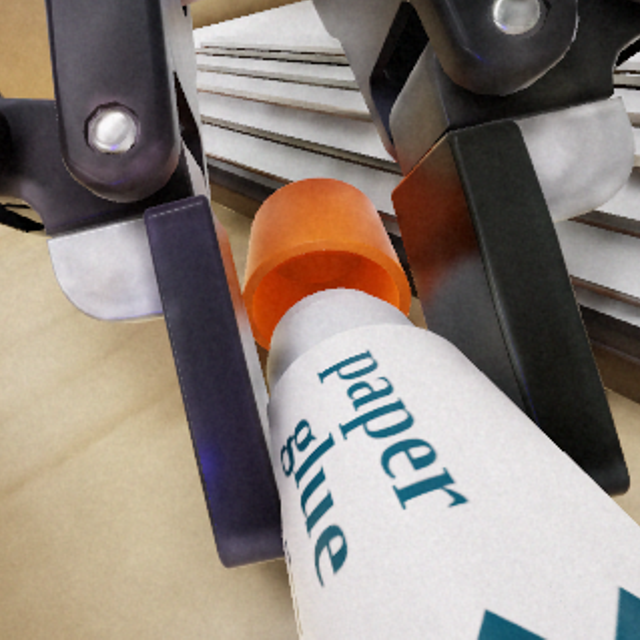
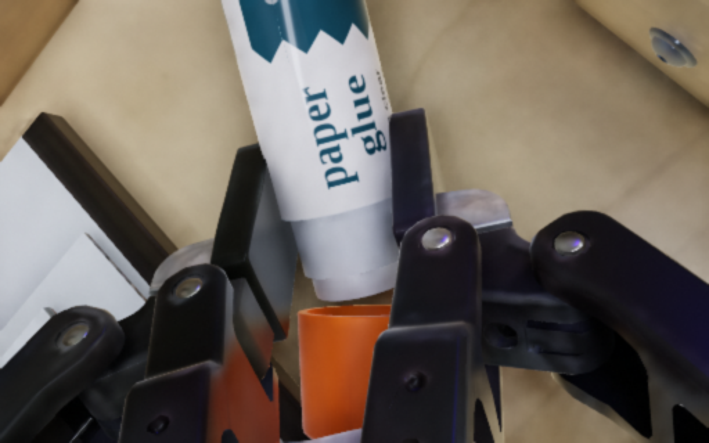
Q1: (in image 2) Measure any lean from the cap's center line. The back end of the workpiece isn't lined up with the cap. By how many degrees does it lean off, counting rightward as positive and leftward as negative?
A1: -13°

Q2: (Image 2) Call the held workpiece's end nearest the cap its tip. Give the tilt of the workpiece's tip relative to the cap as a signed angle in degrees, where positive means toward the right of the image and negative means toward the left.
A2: +13°

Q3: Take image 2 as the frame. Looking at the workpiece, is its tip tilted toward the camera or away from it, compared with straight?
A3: away

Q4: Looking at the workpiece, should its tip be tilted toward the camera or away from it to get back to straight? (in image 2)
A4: toward

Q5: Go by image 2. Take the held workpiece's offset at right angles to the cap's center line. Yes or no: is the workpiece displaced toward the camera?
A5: No

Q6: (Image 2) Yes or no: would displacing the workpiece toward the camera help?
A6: Yes
